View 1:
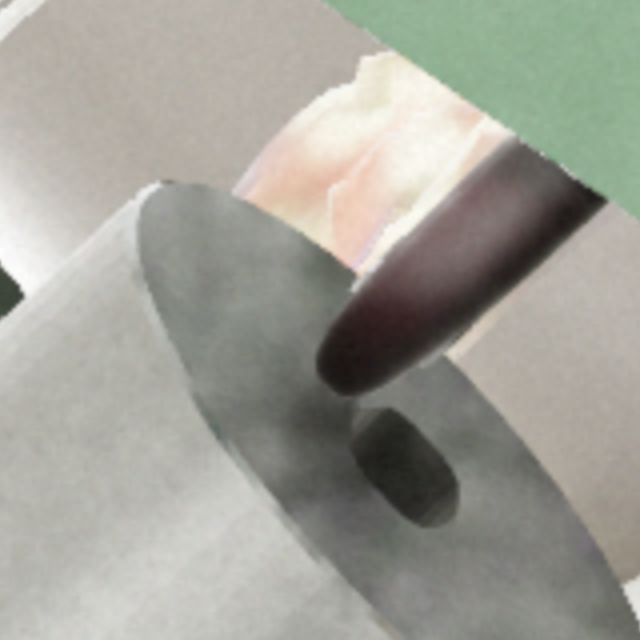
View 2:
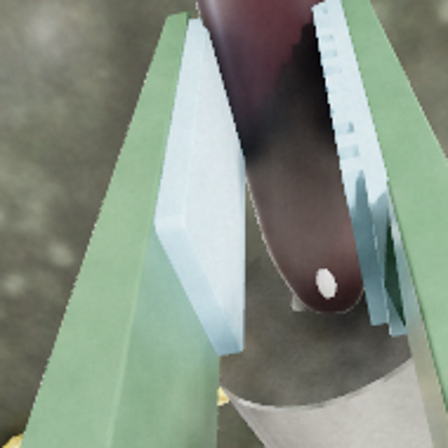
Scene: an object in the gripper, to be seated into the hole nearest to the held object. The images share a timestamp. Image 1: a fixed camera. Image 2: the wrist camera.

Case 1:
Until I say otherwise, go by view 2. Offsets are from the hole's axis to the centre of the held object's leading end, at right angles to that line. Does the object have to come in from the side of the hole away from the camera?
No

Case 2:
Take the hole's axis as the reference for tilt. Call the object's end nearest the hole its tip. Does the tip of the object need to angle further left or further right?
Further right

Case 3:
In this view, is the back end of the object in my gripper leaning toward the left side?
No

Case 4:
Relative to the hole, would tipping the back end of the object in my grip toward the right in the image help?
No

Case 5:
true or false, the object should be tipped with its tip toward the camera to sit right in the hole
true

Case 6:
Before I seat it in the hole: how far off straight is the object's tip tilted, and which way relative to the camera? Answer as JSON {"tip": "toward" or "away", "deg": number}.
{"tip": "away", "deg": 6}

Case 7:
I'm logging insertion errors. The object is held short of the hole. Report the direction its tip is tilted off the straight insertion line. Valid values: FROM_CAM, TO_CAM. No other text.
FROM_CAM
